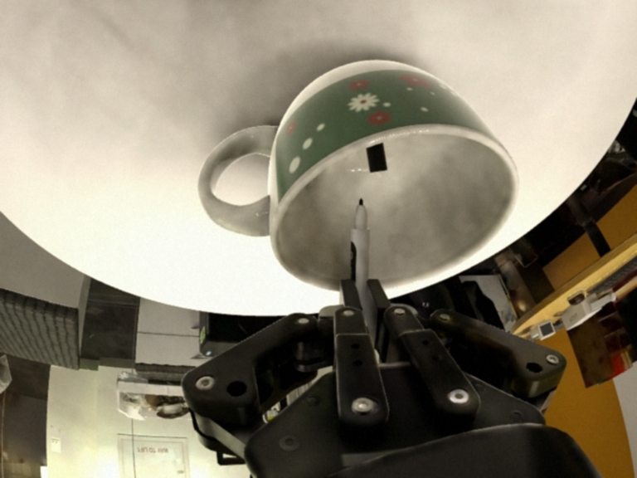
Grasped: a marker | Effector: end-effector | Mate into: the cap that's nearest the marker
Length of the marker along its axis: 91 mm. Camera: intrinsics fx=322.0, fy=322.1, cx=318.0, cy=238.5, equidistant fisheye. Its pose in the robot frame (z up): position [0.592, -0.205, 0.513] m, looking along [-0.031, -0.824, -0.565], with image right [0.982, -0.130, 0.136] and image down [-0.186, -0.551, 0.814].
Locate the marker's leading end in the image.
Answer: [361, 197]
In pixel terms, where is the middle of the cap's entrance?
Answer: [378, 171]
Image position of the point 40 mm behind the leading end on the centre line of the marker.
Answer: [359, 273]
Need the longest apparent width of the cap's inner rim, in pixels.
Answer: 13 px
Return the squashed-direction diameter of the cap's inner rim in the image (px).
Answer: 0 px
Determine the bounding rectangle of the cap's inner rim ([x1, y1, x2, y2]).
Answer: [372, 170, 385, 172]
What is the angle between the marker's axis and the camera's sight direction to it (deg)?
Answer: 89.3°
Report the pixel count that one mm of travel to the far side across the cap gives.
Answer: 0.1
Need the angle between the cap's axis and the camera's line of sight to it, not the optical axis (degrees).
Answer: 89.5°
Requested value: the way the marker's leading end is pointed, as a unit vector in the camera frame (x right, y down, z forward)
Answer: [0.01, -0.99, -0.12]
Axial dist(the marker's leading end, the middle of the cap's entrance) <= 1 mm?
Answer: no
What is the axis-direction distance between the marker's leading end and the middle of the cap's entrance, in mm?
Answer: 12 mm
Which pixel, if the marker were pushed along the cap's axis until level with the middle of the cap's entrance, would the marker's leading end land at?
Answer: [357, 174]
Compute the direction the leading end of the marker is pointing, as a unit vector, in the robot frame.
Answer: [0.20, 0.64, -0.74]
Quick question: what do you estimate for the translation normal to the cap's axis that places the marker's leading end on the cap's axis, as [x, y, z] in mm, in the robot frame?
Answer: [13.3, -8.0, -7.3]
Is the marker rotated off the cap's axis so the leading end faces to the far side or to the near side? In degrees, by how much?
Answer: far side, 4.6°
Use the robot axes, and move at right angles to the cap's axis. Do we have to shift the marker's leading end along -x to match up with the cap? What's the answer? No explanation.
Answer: no
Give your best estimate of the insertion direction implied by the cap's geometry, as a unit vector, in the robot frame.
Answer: [0.03, 0.70, -0.72]
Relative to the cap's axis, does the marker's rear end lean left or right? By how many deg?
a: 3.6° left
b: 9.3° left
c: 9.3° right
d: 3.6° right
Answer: b
